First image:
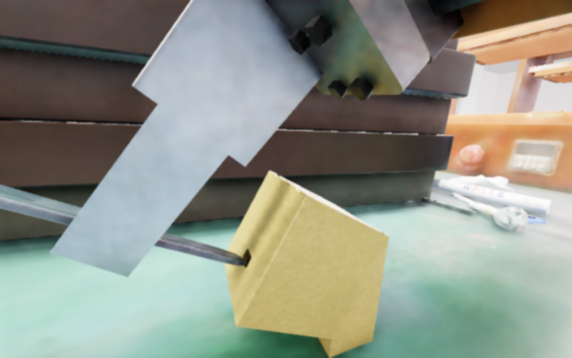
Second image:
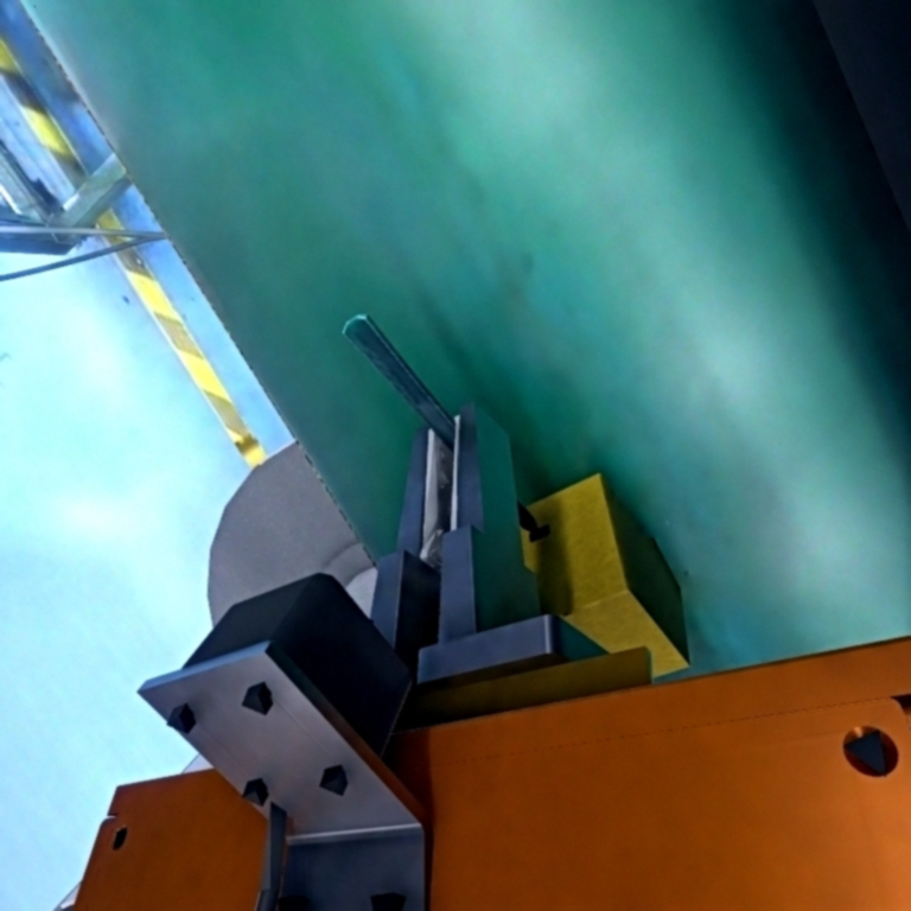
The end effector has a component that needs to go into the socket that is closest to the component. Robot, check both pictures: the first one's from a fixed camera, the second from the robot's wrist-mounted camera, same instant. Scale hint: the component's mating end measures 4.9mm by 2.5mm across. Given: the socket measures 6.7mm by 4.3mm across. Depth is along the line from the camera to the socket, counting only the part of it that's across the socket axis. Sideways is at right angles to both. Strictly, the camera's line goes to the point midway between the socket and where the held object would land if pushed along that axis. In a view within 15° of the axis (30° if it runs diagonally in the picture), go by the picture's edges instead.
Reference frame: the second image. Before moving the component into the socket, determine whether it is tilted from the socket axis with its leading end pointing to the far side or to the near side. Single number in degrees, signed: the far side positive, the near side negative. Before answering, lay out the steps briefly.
If it were straight, the component would be seen about 49° from end-on
It's seen about 49° from end-on
Its rear end leans 49 - 49 = 0°
Answer: 0

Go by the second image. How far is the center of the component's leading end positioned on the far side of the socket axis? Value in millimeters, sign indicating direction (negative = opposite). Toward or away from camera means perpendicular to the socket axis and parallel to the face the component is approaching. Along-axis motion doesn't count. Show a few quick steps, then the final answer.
The second image: leading end at (536, 531), socket at (539, 533)
The first image: leading end at (245, 262), socket at (246, 257)
Let g be the gap along the axis, d the offset away from the second image's camera, and s the offset to the right in the second image
s ≈ -0.4 mm
In the second image it looks 1.0 mm out along the axis: 0.75 g + 0.66 d = 1.0
In the first image it looks 1.5 mm across the axis (down is positive): 1.0 d - 0.04 s = 1.5
Solving: g = 0.0 mm, d = 1.5 mm
Answer: 1.5

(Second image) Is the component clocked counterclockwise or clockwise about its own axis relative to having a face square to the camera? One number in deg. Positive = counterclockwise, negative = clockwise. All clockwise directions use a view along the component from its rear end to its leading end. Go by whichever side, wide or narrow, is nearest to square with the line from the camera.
-26
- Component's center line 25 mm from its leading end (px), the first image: (169, 242)
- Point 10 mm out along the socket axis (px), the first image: (219, 250)
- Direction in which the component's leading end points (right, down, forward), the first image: [0.80, 0.41, 0.43]
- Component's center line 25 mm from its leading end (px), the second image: (489, 477)
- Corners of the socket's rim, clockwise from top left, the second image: (528, 532), (548, 523), (550, 534), (529, 543)
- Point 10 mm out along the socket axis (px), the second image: (521, 513)
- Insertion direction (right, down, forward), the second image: [0.57, 0.64, 0.52]
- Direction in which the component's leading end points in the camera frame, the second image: [0.57, 0.65, 0.51]
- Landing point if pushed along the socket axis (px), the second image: (536, 531)
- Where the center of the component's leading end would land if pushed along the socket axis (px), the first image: (245, 262)
